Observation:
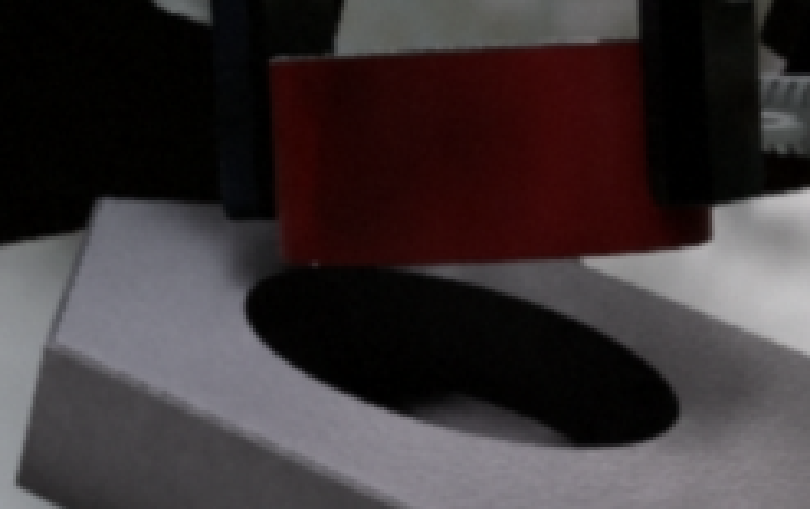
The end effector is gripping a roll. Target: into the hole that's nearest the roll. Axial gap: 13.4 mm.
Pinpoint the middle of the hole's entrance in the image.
(461, 352)
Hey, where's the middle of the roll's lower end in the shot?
(495, 251)
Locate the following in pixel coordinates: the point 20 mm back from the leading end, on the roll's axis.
(485, 85)
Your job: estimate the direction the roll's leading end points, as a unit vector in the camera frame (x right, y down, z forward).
[0.06, 1.00, -0.01]
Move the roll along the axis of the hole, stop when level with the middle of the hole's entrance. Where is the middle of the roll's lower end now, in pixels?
(470, 353)
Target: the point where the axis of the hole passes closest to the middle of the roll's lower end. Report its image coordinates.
(486, 250)
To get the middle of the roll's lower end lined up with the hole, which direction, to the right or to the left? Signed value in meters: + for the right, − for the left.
-0.0010
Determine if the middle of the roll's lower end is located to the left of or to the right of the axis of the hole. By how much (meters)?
right, 0.0010 m
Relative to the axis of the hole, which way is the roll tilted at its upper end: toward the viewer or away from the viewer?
away
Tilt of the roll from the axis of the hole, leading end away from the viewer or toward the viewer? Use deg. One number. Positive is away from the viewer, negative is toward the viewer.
-14.5
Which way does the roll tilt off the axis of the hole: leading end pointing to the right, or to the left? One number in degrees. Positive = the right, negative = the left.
17.2
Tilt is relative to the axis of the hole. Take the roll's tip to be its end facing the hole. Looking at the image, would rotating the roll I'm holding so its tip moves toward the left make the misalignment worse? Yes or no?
No
